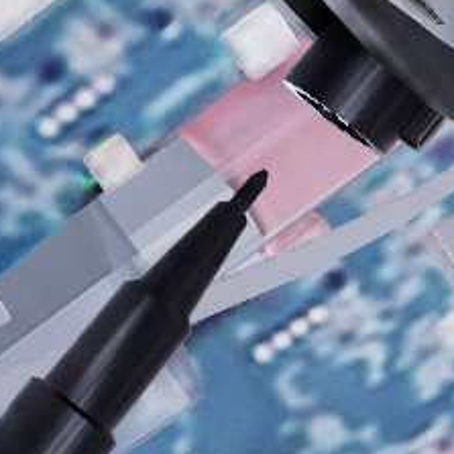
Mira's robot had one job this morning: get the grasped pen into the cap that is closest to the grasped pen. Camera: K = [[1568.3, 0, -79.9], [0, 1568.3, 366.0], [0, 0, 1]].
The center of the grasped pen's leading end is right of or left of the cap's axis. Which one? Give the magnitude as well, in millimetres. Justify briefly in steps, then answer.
Leading end at [266, 171], cap at [334, 118]
Gap along the axis ≈ 7.0 mm
Pushed straight in, it lands at [318, 106]
Its miss has a component of 19.0 px left
Scale that way ≈ 11.76 px/mm
Offset = 19.0 / 11.76 = 1.6 mm
Answer: 1.6 mm left
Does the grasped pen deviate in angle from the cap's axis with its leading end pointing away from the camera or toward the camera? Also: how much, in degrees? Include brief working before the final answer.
If it were straight, the grasped pen would be seen about 88° from end-on
It's seen about 79° from end-on
Its back end leans 88 - 79 = 9° toward the camera, so its leading end points away from the camera
Answer: 9 degrees away
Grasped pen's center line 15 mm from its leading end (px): [156, 307]
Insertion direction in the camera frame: [0.61, -0.77, -0.19]
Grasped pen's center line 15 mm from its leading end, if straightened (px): [155, 306]
